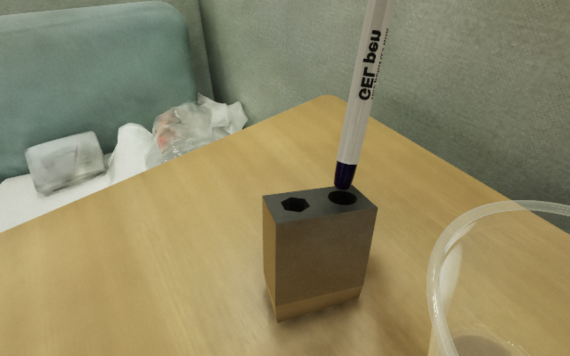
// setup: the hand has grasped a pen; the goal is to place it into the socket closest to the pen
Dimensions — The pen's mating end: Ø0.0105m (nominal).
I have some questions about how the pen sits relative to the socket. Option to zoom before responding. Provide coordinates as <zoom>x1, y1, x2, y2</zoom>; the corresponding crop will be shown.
<zoom>280, 120, 400, 240</zoom>
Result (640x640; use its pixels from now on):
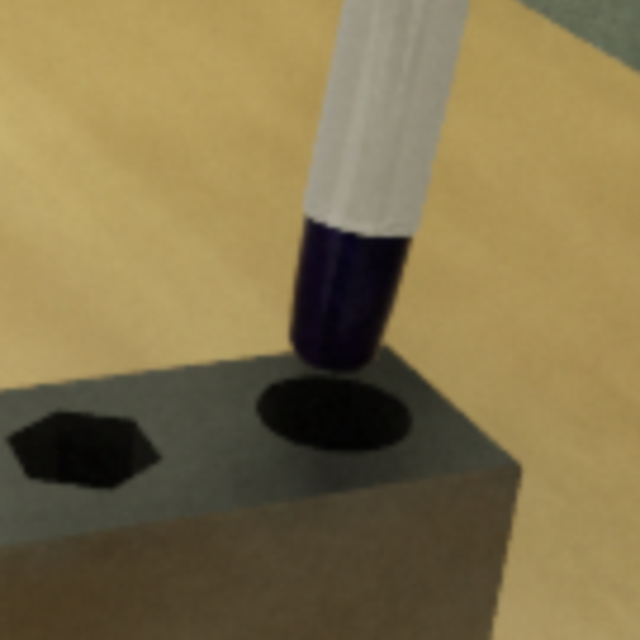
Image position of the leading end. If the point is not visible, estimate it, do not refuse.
[328, 367]
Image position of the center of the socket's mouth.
[333, 412]
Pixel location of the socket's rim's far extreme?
[337, 376]
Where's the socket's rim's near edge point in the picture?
[329, 451]
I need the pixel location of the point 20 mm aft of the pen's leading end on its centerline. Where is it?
[373, 159]
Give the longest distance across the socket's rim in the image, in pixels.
158
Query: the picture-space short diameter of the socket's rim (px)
74
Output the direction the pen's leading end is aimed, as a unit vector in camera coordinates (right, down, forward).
[-0.14, 0.93, 0.34]
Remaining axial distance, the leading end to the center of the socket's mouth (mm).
2.4 mm
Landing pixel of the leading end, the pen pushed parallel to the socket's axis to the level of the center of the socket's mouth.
[325, 389]
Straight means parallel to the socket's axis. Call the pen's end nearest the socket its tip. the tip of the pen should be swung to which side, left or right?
right
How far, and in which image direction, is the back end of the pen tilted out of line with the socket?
5° to the right
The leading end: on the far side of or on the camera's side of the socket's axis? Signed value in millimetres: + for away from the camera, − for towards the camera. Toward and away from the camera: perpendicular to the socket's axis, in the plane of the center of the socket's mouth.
+4.2
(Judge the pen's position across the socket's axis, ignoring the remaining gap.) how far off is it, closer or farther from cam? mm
farther, 4.2 mm
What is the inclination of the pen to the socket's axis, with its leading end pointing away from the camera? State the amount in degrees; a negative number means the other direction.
-7
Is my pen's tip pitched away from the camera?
No.
